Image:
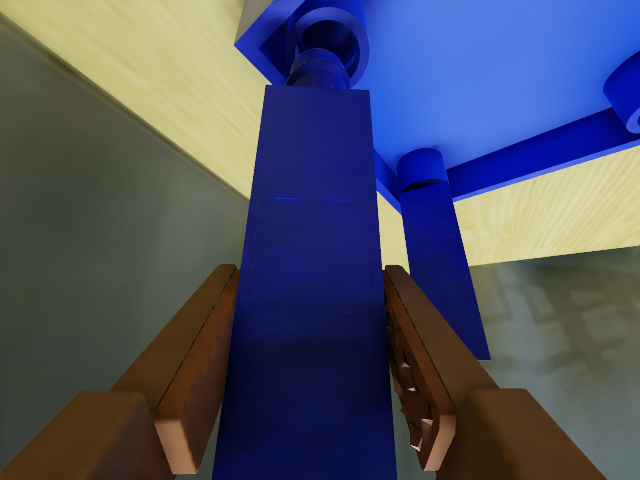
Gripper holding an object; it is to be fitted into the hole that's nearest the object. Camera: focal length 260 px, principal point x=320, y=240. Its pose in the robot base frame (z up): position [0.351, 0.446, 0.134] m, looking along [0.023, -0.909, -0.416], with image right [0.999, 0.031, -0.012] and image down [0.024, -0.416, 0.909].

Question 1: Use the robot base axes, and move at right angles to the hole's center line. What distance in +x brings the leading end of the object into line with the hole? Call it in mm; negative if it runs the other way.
3.6

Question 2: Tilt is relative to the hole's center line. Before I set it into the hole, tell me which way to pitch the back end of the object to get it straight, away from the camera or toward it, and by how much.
Toward the camera by 3°

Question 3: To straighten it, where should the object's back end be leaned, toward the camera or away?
It should be leaned toward the camera.

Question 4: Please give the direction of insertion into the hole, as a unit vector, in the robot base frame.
[0.00, 0.00, -1.00]

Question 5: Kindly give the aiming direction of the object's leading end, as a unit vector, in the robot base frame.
[0.01, 0.05, -1.00]

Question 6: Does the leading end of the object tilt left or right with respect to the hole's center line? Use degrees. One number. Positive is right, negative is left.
0

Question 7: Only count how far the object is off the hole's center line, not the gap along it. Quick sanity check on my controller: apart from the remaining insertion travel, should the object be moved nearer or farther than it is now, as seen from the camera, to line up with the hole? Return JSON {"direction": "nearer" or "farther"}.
{"direction": "nearer"}

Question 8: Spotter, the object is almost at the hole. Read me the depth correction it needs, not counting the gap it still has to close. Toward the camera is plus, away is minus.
+1.4 mm

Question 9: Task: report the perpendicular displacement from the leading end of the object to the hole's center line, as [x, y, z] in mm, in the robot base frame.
[3.6, 1.5, 0.0]

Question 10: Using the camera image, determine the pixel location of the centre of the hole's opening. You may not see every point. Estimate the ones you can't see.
x=327, y=58

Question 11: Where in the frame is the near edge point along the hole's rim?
x=328, y=19

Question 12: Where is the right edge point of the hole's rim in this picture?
x=360, y=58

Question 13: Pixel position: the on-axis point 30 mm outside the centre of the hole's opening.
x=327, y=114

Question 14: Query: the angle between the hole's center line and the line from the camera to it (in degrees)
30°

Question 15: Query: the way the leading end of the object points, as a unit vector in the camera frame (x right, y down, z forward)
[0.02, -0.93, 0.37]

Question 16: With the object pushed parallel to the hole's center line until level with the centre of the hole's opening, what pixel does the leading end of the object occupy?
x=317, y=61
